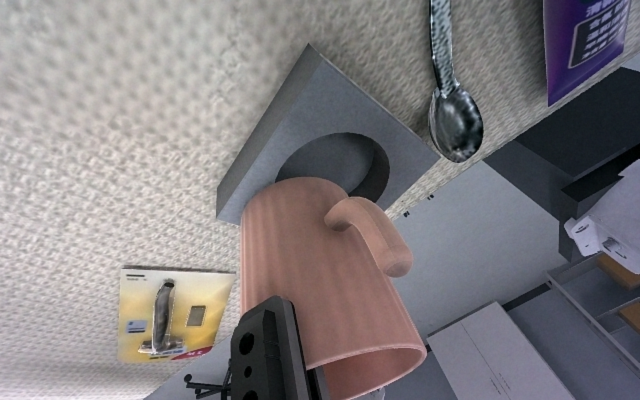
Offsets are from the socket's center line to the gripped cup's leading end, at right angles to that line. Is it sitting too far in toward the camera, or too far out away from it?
Too far out away from it

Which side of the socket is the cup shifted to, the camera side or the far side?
The far side, 14.9 mm.

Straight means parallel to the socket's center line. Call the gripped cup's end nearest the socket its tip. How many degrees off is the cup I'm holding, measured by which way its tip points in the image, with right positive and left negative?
2°

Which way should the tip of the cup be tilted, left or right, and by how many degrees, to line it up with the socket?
Left, 2 degrees

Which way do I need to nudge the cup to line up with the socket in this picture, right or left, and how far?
Right, 29.3 mm

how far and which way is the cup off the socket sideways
29.3 mm left
